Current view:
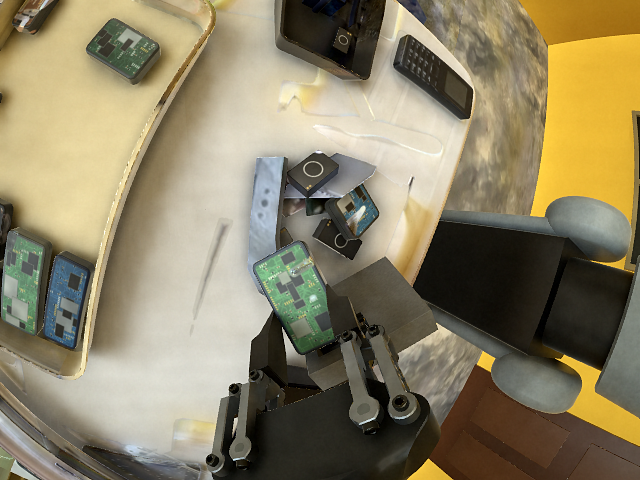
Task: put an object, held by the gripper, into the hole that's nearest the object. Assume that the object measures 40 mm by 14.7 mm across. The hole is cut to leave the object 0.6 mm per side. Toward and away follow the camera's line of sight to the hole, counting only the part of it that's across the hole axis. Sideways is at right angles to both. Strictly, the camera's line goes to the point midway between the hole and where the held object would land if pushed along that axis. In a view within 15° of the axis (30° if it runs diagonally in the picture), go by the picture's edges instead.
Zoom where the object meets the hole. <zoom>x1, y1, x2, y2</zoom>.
<zoom>230, 240, 410, 420</zoom>
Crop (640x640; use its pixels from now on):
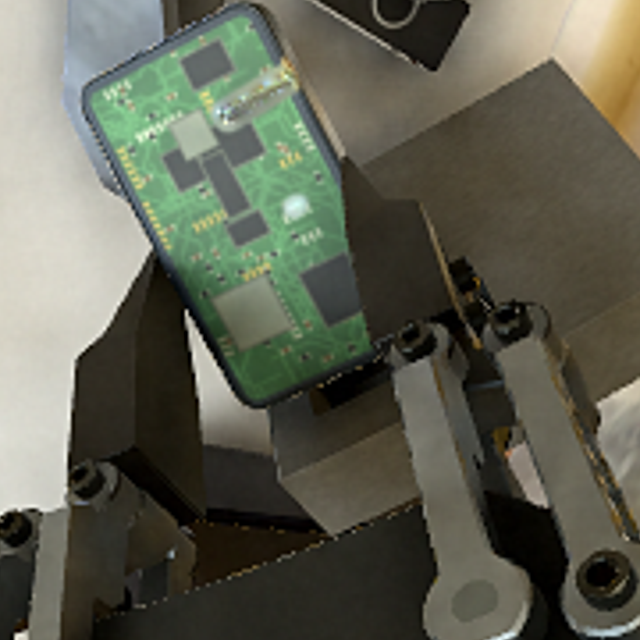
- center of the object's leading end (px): (340, 367)
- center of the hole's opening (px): (398, 345)
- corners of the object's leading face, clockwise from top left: (264, 391), (424, 316), (425, 338), (253, 417)
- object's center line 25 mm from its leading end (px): (280, 257)
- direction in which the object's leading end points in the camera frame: [0.46, 0.88, -0.06]
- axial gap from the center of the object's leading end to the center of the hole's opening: 0.40 cm
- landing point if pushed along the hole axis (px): (350, 379)
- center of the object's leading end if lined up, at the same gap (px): (390, 332)
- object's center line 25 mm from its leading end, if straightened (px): (278, 284)

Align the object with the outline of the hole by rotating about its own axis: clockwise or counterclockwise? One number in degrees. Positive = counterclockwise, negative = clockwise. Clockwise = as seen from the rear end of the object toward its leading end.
2

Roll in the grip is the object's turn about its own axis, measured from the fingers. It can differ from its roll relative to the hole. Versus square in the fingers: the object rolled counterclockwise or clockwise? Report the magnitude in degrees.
1° counterclockwise

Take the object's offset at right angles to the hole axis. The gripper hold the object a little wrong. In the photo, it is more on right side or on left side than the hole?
Left side

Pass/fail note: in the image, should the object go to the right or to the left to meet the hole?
To the right

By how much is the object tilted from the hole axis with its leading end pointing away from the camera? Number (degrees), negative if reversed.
-26

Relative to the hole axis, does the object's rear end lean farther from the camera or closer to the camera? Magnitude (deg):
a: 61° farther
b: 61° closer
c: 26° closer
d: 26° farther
d

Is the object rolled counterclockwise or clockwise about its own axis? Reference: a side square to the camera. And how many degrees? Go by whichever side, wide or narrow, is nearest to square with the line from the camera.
13° clockwise
